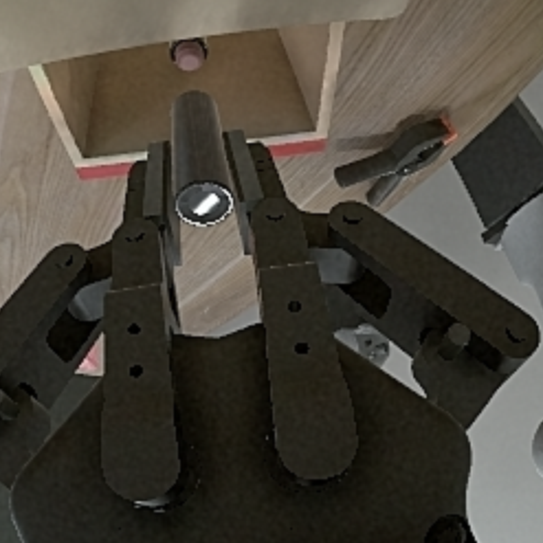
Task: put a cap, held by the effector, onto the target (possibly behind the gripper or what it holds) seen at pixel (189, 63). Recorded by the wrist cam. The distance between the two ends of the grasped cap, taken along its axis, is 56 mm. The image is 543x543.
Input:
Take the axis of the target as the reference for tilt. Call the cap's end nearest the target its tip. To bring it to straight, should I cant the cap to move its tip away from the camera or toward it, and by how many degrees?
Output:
Tip toward the camera, 14°

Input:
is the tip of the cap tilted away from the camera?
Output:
yes

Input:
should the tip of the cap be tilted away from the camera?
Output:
no

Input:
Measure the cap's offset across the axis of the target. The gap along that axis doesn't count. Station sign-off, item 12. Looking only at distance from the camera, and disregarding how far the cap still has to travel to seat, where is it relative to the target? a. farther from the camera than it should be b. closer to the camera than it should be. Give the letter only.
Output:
a

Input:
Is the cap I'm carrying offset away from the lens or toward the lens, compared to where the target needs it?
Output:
It's offset away from the lens.
